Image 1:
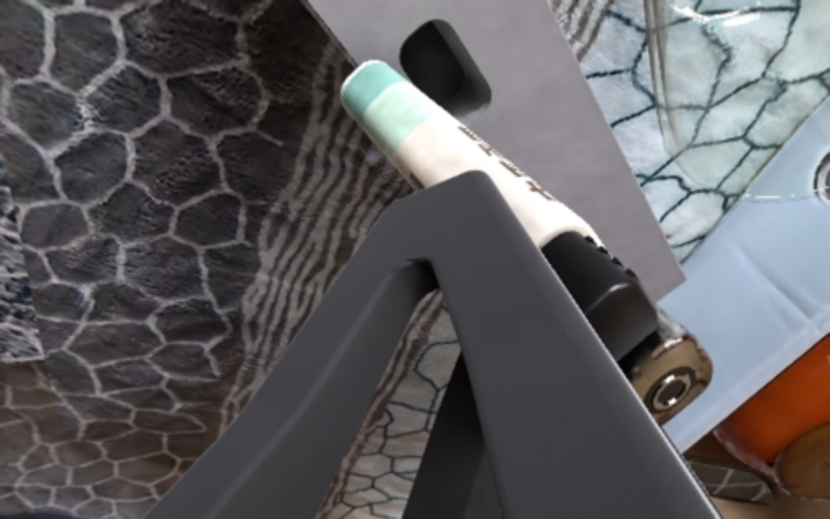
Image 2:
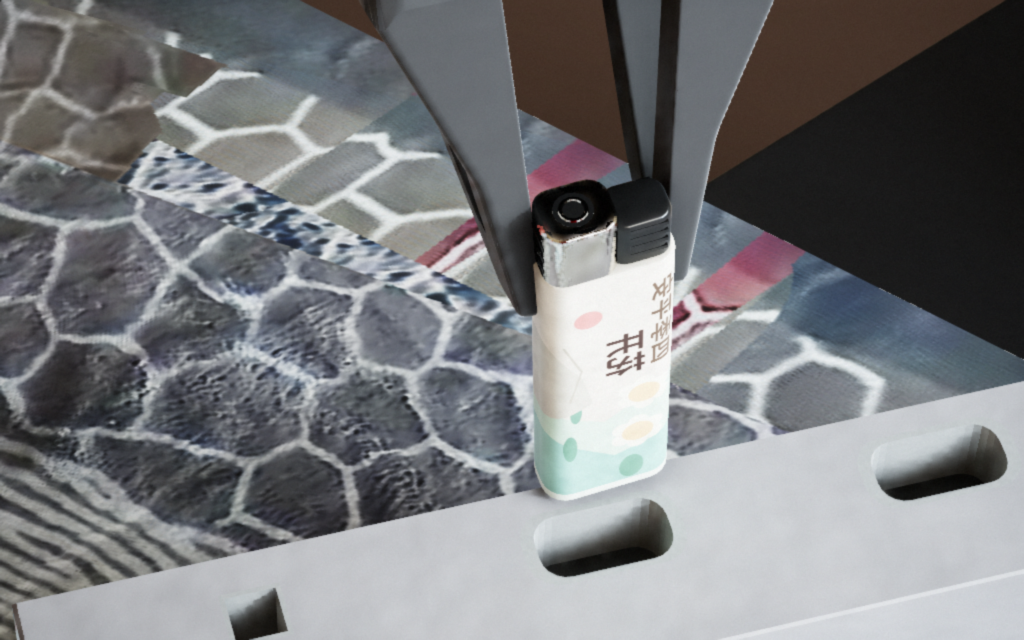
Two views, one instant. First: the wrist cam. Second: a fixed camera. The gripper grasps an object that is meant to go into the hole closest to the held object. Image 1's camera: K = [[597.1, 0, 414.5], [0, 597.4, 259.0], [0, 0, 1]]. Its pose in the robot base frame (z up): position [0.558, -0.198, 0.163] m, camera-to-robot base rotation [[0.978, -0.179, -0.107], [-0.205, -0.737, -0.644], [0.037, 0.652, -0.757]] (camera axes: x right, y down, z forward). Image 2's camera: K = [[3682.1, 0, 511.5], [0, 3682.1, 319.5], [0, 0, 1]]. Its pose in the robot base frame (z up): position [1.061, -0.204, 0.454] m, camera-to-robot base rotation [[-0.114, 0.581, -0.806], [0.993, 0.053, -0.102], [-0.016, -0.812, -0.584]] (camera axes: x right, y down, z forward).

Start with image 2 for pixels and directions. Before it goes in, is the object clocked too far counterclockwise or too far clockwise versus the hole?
counterclockwise
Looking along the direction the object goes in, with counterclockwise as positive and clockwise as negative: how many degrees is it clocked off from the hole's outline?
3°
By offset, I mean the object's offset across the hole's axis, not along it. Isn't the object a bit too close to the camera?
No
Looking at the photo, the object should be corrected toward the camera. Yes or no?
Yes
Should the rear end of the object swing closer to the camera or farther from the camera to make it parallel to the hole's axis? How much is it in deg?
3° farther
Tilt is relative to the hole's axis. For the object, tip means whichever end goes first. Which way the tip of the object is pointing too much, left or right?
It points too much to the right.
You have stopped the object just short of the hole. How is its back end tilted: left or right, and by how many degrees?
Left, 2°
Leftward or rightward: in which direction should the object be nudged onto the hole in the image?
Rightward
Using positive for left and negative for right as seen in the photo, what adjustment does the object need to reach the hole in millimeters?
-1.6 mm
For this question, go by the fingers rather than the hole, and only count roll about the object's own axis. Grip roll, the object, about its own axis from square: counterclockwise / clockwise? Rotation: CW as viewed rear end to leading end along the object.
Counterclockwise
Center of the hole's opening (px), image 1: [447, 77]
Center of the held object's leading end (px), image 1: [388, 112]
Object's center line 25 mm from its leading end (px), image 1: [436, 159]
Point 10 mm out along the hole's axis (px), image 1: [465, 91]
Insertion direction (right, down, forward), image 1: [-0.31, -0.51, 0.80]
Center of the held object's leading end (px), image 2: [600, 463]
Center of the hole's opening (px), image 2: [603, 537]
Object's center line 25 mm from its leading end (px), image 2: [601, 387]
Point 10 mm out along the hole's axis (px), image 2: [606, 505]
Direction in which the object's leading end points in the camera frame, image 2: [0.01, 0.55, 0.83]
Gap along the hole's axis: 1.9 mm
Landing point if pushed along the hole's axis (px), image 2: [599, 469]
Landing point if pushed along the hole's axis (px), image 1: [385, 109]
